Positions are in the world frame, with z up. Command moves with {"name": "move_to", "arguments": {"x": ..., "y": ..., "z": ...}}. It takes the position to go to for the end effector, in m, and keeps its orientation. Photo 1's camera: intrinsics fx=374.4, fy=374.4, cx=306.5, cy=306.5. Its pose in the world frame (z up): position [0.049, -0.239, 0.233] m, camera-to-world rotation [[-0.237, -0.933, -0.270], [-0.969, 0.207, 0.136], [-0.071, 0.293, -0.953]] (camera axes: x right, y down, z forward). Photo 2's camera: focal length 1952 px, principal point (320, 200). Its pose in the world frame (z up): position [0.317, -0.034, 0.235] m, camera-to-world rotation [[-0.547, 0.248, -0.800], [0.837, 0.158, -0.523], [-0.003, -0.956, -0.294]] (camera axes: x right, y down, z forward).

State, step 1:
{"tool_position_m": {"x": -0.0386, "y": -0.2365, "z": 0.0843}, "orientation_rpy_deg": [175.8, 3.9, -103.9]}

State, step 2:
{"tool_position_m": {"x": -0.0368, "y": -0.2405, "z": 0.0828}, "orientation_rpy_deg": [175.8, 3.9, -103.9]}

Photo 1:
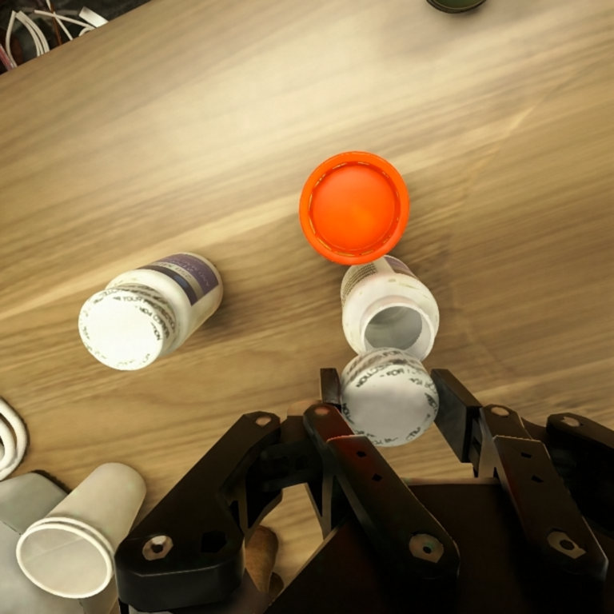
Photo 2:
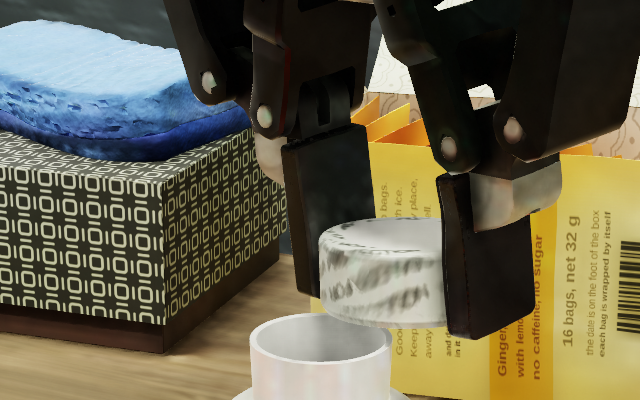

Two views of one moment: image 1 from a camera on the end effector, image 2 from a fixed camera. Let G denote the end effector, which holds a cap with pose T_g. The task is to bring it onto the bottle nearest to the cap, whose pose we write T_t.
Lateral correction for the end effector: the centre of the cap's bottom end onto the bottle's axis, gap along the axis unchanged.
{"name": "move_to", "arguments": {"x": -0.0174, "y": -0.2508, "z": 0.0828}}
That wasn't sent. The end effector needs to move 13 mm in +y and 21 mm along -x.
{"name": "move_to", "arguments": {"x": -0.0578, "y": -0.2275, "z": 0.0828}}
